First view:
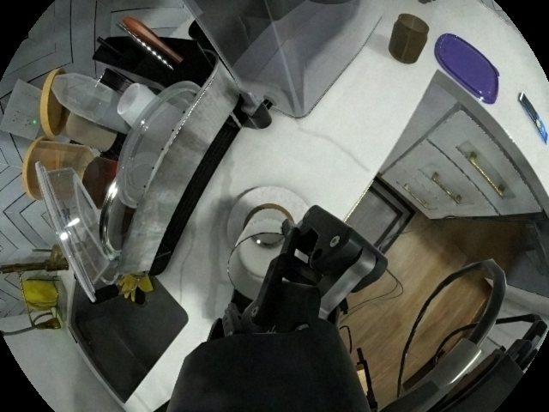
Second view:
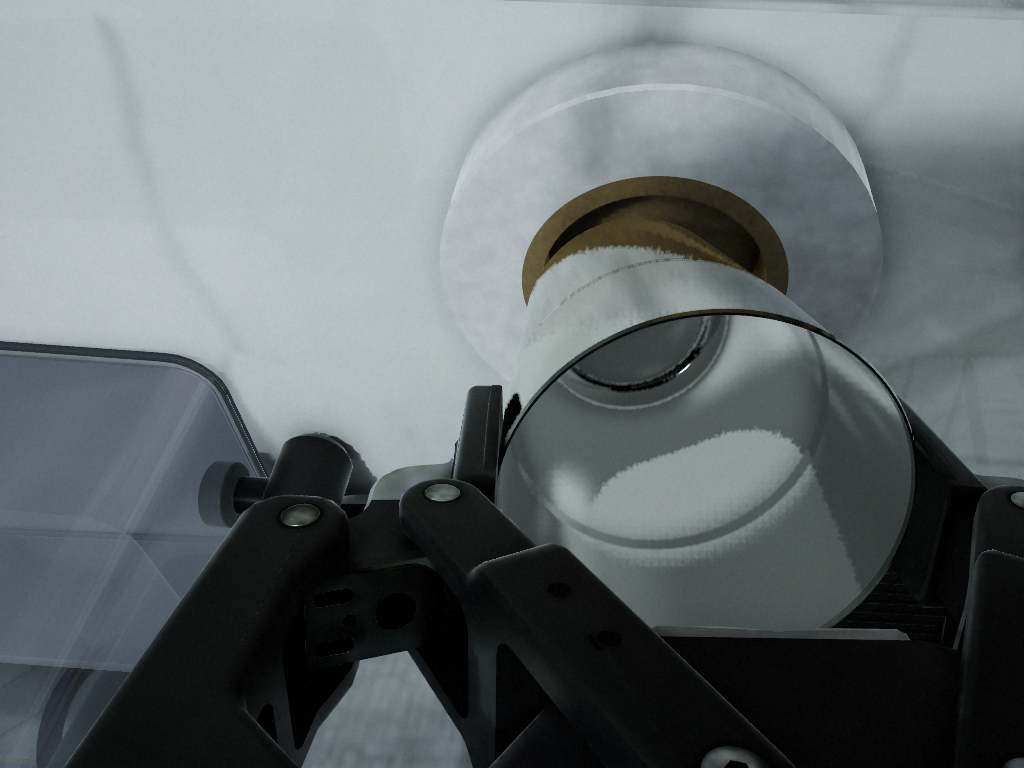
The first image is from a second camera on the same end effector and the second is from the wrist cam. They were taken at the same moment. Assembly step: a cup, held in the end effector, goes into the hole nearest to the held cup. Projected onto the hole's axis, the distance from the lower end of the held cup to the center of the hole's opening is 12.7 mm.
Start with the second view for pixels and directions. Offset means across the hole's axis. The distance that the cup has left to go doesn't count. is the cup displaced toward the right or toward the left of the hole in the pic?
toward the left
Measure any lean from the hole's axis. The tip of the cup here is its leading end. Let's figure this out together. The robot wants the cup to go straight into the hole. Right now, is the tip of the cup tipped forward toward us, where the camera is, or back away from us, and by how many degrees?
Back away from us, 23.0 degrees.
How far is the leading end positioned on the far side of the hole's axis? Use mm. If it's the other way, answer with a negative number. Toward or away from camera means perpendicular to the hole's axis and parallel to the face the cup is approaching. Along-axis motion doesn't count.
-1.6
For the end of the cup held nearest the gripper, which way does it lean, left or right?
right
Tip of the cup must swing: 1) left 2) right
2
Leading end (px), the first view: (269, 228)
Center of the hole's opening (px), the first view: (268, 231)
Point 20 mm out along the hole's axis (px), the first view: (264, 231)
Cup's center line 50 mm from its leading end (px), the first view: (270, 246)
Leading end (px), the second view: (628, 313)
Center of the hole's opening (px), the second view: (651, 288)
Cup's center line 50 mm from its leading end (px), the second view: (656, 387)
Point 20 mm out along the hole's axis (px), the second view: (650, 337)
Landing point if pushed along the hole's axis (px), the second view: (629, 283)
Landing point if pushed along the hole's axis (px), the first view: (272, 228)
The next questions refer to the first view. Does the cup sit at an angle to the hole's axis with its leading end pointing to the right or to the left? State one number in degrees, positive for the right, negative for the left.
-13.6
